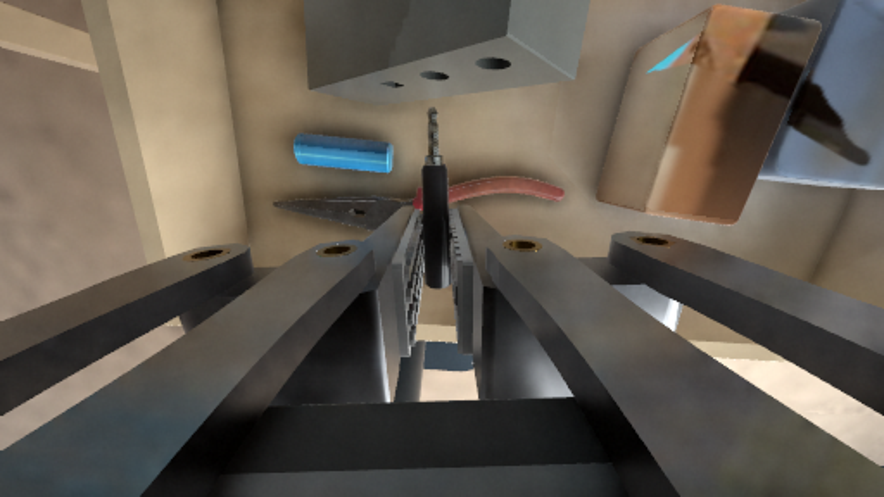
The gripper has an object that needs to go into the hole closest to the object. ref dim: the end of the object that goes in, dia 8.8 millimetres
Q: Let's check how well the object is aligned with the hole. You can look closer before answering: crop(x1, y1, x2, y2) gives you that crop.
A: crop(350, 10, 540, 200)
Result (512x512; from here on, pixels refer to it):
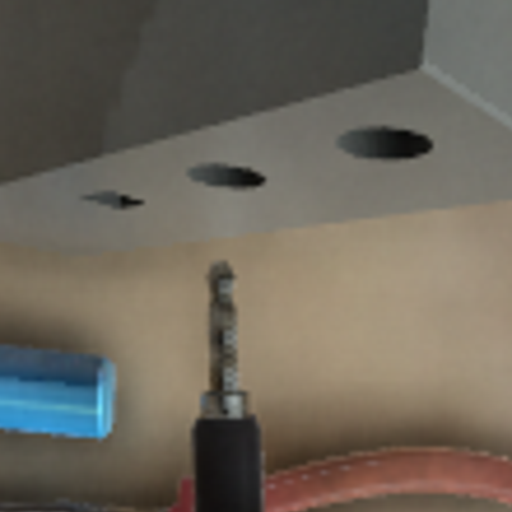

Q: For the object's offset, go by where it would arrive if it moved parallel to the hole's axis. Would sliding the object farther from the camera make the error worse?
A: No

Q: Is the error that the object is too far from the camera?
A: No

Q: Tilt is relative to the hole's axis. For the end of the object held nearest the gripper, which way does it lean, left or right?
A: right

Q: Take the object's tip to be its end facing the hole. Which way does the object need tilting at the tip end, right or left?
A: Right

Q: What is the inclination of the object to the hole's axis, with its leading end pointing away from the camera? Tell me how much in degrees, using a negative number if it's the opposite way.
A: -4.4
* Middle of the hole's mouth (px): (226, 177)
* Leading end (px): (219, 261)
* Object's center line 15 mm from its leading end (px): (224, 397)
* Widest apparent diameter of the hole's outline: 81 px
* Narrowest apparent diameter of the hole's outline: 23 px
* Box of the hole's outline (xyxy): [186, 164, 266, 188]
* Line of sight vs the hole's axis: 75.9°
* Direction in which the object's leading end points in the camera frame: [-0.03, -0.93, -0.37]
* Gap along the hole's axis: 9.9 mm
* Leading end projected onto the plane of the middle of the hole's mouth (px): (225, 162)
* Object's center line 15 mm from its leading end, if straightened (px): (211, 397)
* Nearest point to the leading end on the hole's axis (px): (220, 269)
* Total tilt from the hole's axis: 7.7°
